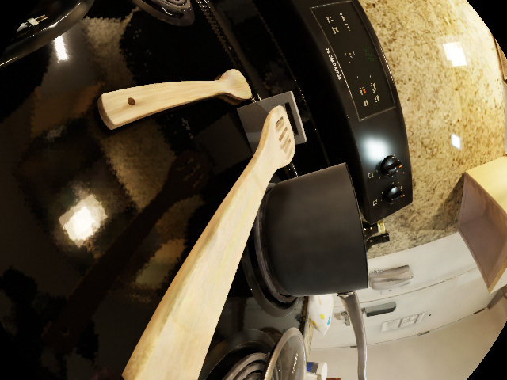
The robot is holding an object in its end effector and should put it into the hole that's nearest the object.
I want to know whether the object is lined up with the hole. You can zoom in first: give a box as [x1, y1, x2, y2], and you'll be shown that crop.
[240, 50, 370, 180]
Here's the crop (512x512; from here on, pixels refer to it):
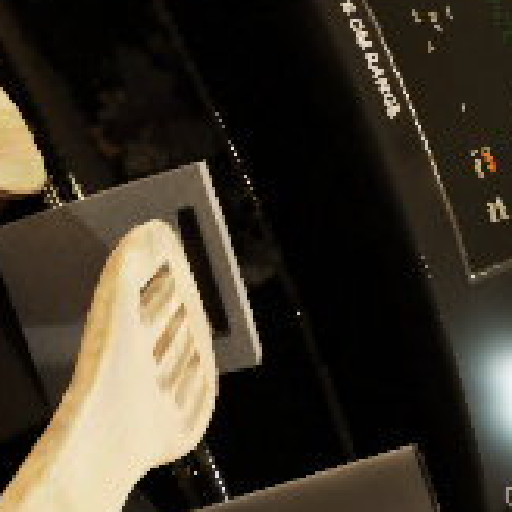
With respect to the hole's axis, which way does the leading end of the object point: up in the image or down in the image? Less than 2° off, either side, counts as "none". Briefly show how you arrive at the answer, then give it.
Leading end at (189, 291)
50 mm back along its center line: (164, 340)
If it were straight, that would be at (165, 326)
The difference has a component of 14.3 px down in the image
At about 3.74 px/mm, that's 14.3 / 3.74 = 3.8 mm
Its tail end leans asin(3.8 / 50) = 4° that way, so its leading end points up in the image
So: Up
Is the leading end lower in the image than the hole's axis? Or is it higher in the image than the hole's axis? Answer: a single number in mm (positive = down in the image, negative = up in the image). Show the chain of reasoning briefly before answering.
Leading end at (189, 291), hole at (199, 274)
Gap along the axis ≈ 19.5 mm
Pushed straight in, it lands at (196, 281)
Its miss has a component of 6.8 px down in the image
Scale that way ≈ 2.86 px/mm
Offset = 6.8 / 2.86 = 2.4 mm
So: 2.4
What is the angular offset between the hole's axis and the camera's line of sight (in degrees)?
11°
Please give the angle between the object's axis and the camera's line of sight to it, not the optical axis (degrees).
17°
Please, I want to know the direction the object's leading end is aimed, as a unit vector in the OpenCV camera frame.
[0.28, -0.55, 0.78]
